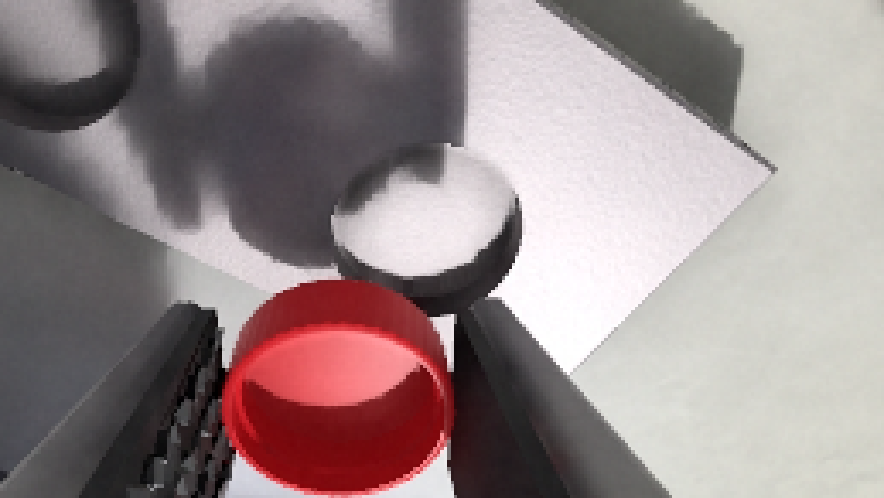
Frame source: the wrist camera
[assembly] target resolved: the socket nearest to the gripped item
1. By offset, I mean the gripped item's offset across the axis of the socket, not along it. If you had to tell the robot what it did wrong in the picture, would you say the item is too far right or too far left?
I'd say it's too far left.

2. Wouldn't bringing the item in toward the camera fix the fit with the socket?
Yes

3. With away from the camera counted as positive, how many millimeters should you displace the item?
-8 mm
